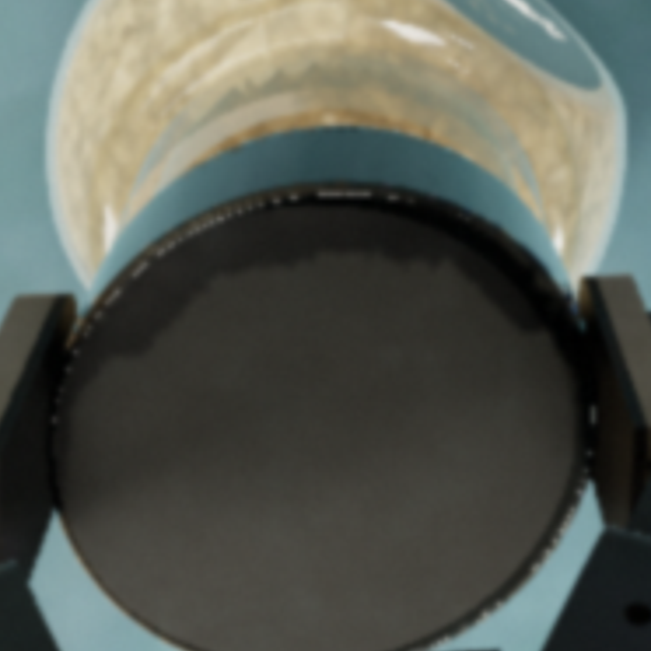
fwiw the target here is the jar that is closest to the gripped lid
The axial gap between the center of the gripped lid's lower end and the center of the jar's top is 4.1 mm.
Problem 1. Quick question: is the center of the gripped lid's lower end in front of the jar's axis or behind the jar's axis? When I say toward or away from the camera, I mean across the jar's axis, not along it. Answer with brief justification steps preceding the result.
Leading end at [333, 356], jar at [334, 299]
Gap along the axis ≈ 4.1 mm
Pushed straight on, it lands at [335, 339]
Its miss has a component of 40.0 px away from the viewer
Scale that way ≈ 6.7 px/mm
Offset = 40.0 / 6.7 = 6.0 mm
So: Behind
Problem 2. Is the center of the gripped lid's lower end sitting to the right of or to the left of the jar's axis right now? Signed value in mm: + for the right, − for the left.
0.5
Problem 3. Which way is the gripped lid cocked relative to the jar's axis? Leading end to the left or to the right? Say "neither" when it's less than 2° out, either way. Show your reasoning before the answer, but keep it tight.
Leading end at [333, 356]
10 mm back along its center line: [332, 400]
If it were straight, that would be at [331, 401]
The difference has a component of 1.1 px to the right
At about 7.97 px/mm, that's 1.1 / 7.97 = 0.1 mm
Its back end leans asin(0.1 / 10) = 1° that way, so its leading end points to the left
So: neither
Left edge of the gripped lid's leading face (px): [77, 354]
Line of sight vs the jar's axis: 30°
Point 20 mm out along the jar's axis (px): [328, 386]
